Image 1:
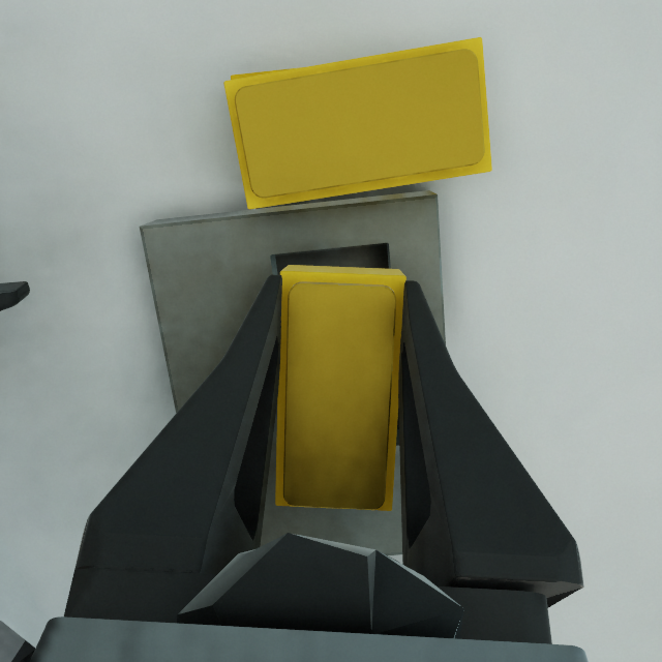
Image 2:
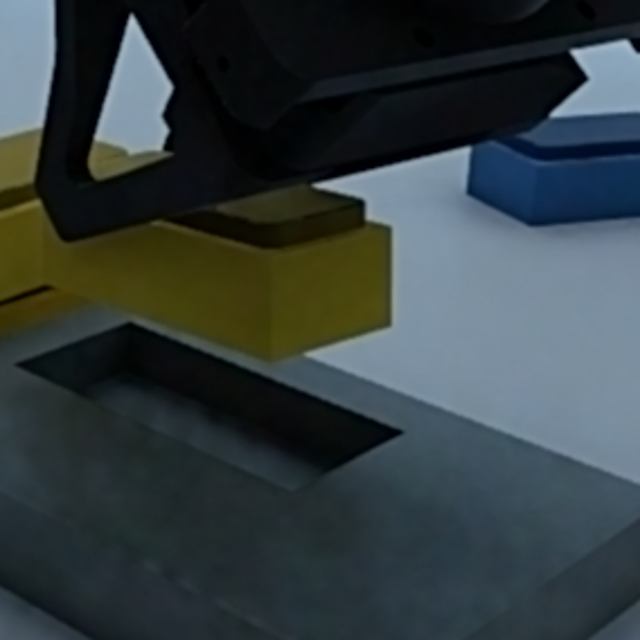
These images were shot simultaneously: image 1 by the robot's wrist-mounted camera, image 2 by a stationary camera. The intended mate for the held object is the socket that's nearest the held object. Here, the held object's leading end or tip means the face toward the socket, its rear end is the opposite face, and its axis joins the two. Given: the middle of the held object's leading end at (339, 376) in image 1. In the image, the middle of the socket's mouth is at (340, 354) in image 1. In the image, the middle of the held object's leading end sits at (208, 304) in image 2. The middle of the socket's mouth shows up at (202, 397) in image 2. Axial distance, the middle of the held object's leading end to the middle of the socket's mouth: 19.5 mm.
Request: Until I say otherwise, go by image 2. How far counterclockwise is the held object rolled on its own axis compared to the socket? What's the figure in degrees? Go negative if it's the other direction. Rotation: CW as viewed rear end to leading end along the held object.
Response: -8.1
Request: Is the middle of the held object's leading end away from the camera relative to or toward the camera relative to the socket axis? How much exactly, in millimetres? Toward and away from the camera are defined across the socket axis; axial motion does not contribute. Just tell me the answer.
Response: toward, 0.2 mm
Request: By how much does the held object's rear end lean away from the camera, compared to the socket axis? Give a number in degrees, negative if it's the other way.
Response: 3.9
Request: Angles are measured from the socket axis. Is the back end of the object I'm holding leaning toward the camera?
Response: No.
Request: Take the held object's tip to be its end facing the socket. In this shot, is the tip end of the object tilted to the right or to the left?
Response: It's tilted to the right.
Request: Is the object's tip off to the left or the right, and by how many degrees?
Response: The right, 4.6°
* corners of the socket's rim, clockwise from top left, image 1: (270, 254), (388, 242), (404, 444), (297, 453)
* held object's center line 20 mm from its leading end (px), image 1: (338, 396)
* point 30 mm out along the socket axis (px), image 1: (339, 389)
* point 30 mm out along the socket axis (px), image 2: (213, 252)
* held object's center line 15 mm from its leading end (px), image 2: (208, 228)
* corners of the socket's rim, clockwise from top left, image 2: (11, 364), (130, 321), (406, 432), (291, 491)
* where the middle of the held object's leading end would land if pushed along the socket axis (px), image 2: (201, 397)
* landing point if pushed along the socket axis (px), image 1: (339, 354)
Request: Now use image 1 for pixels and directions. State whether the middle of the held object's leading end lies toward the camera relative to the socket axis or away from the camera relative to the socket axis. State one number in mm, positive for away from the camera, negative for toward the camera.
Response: 0.0
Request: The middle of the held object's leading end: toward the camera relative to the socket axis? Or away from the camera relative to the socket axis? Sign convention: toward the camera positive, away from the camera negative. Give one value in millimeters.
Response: 0.0
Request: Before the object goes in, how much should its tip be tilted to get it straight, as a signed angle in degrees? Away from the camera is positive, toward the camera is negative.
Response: -6.0°
